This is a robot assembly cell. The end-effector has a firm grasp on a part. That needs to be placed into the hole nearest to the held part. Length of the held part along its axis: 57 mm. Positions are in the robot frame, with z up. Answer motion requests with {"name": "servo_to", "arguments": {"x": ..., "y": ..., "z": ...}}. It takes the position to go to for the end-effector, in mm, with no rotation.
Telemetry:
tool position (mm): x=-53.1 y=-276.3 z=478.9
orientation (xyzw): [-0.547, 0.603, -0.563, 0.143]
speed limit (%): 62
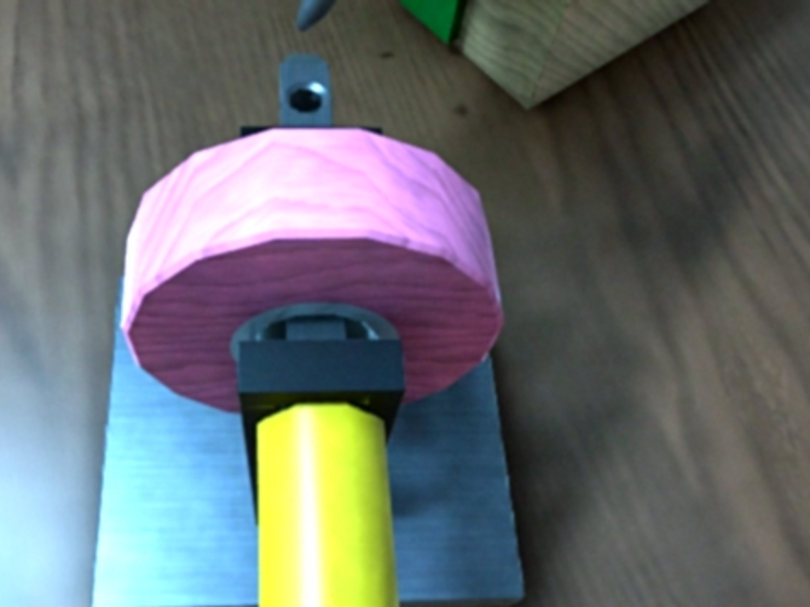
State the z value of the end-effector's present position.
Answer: 478.9
